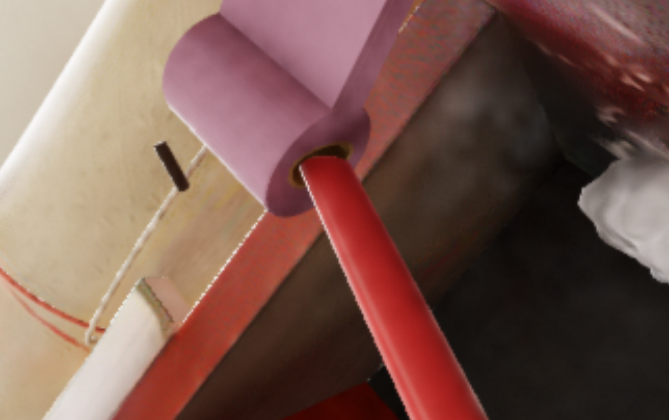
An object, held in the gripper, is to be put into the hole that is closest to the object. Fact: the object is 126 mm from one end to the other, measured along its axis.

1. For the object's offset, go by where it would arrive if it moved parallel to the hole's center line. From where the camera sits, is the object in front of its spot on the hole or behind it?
in front
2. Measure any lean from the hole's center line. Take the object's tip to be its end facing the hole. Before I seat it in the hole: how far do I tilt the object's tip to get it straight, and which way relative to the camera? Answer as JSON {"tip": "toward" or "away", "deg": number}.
{"tip": "toward", "deg": 6}
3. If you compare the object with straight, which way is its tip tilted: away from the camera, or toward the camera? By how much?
Away from the camera, 6 degrees
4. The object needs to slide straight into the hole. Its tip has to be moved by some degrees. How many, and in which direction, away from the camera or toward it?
6 degrees, toward the camera.
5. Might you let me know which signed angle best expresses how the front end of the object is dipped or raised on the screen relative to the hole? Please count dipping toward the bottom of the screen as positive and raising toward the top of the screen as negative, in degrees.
-17°
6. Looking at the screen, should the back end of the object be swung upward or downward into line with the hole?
upward
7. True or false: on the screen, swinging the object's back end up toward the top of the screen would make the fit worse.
False
